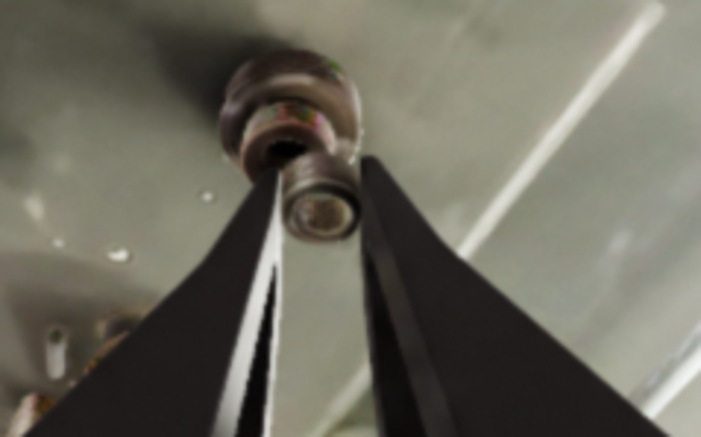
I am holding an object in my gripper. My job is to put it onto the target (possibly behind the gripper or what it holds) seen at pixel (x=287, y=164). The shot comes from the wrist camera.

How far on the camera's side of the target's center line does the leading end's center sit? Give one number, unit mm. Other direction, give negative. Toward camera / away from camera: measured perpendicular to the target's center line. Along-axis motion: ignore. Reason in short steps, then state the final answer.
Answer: Leading end at (320, 181), target at (287, 164)
Gap along the axis ≈ 1.5 mm
Pushed straight on, it lands at (320, 176)
Its miss has a component of 10.6 px away from the camera
Scale that way ≈ 4.0 px/mm
Offset = 10.6 / 4.0 = 2.6 mm
Final answer: -2.6
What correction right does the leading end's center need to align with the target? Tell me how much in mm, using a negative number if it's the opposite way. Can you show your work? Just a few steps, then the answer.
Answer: Leading end at (320, 181), target at (287, 164)
Gap along the axis ≈ 1.5 mm
Pushed straight on, it lands at (320, 176)
Its miss has a component of 32.9 px right
Scale that way ≈ 5.03 px/mm
Offset = 32.9 / 5.03 = 6.5 mm
Final answer: -6.5
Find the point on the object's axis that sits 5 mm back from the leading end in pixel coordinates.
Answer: (320, 200)
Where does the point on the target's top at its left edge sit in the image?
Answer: (239, 162)
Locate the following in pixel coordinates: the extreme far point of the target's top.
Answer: (286, 201)
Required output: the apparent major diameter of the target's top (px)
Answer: 96 px
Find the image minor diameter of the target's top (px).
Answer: 75 px
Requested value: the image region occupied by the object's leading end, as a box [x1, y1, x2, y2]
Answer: [279, 149, 360, 211]
